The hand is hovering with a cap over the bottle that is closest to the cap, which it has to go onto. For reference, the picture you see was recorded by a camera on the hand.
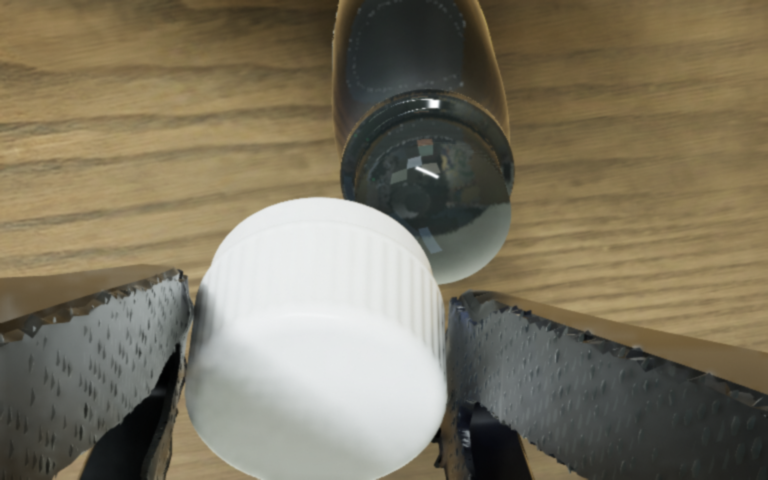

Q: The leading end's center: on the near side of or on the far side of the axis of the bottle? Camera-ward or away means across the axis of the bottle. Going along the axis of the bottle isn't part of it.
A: near side

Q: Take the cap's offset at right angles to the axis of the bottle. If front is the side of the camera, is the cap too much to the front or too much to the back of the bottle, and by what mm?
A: Too much to the front, 1 mm.

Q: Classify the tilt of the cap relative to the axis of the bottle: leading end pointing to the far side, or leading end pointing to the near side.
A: near side

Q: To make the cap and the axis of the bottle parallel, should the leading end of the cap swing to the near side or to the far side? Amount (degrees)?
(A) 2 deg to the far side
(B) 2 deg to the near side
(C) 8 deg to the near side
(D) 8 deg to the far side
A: D

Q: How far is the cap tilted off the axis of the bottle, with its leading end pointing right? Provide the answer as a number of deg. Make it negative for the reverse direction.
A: -1
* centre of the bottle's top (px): (432, 218)
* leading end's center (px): (322, 288)
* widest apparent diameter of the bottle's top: 158 px
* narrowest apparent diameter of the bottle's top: 139 px
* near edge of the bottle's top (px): (433, 144)
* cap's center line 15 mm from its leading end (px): (318, 371)
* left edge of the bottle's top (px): (352, 219)
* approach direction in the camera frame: [-0.01, -0.48, 0.88]
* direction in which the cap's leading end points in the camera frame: [-0.03, -0.60, 0.80]
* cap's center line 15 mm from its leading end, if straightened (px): (314, 356)
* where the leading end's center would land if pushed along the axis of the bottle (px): (329, 211)
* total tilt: 8 deg
